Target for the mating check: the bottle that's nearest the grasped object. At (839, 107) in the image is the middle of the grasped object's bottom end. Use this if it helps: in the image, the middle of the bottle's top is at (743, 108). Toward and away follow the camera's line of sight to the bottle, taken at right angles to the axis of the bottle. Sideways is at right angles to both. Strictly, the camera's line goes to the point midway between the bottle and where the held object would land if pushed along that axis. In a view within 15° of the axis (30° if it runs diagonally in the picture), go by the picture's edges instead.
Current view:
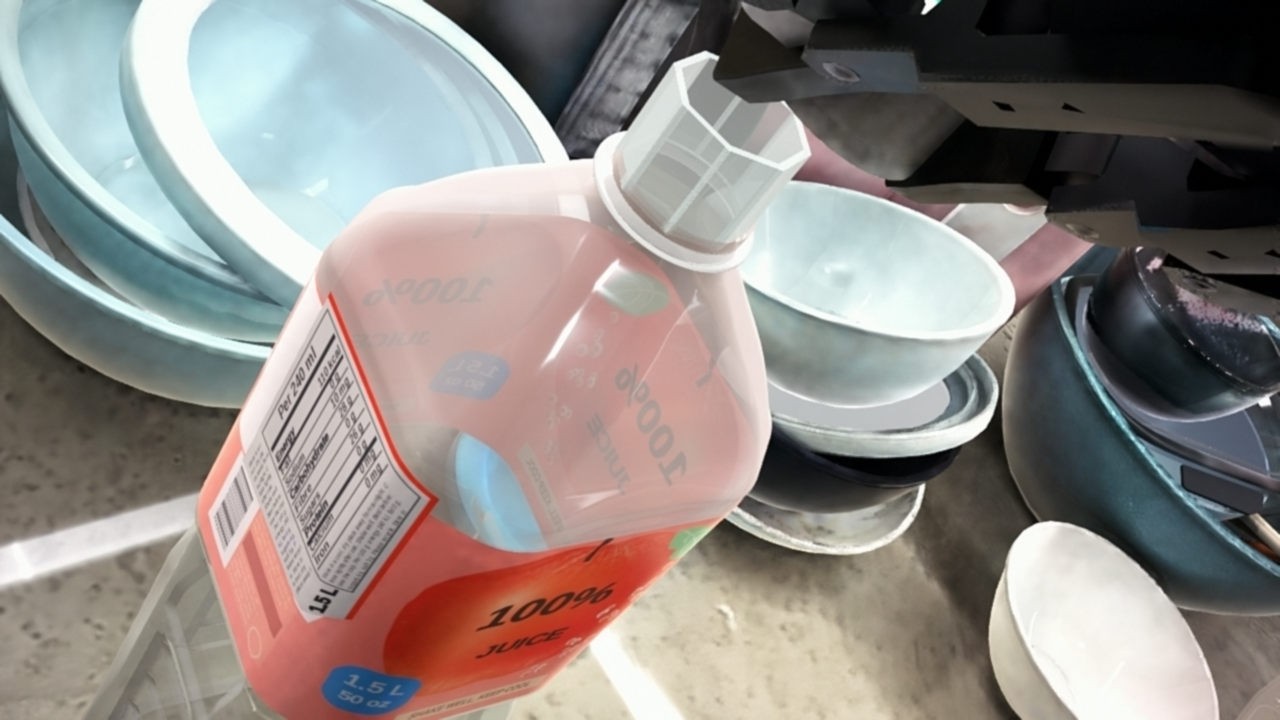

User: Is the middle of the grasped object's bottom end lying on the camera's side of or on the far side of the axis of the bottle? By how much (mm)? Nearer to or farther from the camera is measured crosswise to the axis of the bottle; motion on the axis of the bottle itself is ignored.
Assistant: far side, 8 mm
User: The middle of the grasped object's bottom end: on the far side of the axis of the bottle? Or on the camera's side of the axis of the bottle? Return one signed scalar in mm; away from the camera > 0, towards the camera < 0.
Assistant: 8
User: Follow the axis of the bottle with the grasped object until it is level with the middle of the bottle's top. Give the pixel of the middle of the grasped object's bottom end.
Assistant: (814, 137)
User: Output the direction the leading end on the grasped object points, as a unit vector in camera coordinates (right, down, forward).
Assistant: [-0.56, 0.58, 0.59]
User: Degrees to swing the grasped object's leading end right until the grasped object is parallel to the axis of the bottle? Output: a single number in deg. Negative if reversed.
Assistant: 3
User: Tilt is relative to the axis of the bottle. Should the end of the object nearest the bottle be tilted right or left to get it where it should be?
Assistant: right
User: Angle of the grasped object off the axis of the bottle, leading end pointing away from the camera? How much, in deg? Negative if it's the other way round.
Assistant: -3
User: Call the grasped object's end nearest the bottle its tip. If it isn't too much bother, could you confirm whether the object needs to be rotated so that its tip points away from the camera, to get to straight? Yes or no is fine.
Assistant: Yes
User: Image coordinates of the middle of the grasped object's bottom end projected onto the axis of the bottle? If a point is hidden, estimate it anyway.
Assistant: (767, 77)
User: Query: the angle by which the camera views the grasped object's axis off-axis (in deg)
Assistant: 69 deg
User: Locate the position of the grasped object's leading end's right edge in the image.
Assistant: (912, 173)
